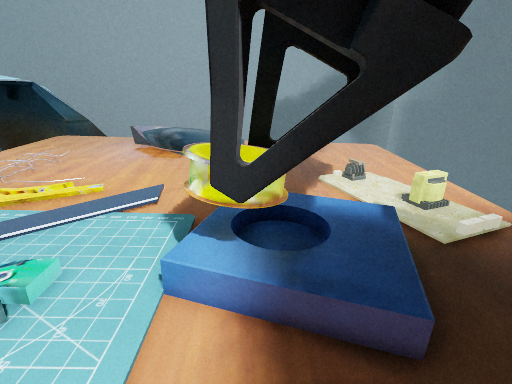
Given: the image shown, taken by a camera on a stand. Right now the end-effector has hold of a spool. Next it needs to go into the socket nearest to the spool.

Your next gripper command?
Tilt the spool's top 5° to the left, pivoting on its leading end. Move the spool 22.0 mm to the right and 6.4 mm further from the camera. Then slide it straight in.
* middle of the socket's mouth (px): (280, 224)
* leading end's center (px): (236, 188)
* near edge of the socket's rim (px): (283, 250)
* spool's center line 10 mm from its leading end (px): (238, 167)
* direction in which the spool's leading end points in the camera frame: [-0.11, 0.94, 0.32]
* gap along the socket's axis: 21.1 mm
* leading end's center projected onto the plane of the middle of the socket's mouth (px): (236, 228)
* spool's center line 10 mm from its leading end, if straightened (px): (236, 167)
